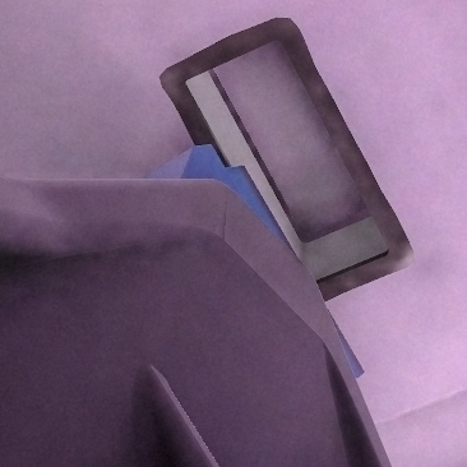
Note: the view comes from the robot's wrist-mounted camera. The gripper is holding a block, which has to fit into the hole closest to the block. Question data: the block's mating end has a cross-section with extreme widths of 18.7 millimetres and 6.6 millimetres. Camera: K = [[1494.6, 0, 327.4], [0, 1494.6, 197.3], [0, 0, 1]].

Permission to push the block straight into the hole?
No. Swing the block's tail end 17 degrees to the right and 19 degrees away from the viewer, pivoting on its leading end. Turn it 9 degrees clockwise, as seen from its tail end. Shift the block 7.1 mm toward the viewer. Then push it straight in.
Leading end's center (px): (269, 288)
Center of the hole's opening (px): (289, 170)
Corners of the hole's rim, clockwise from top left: (180, 81), (279, 36), (392, 254), (298, 293)
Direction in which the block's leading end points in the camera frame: [0.27, -0.07, 0.96]
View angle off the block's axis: 20 degrees
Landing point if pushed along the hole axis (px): (274, 248)
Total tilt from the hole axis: 25 degrees
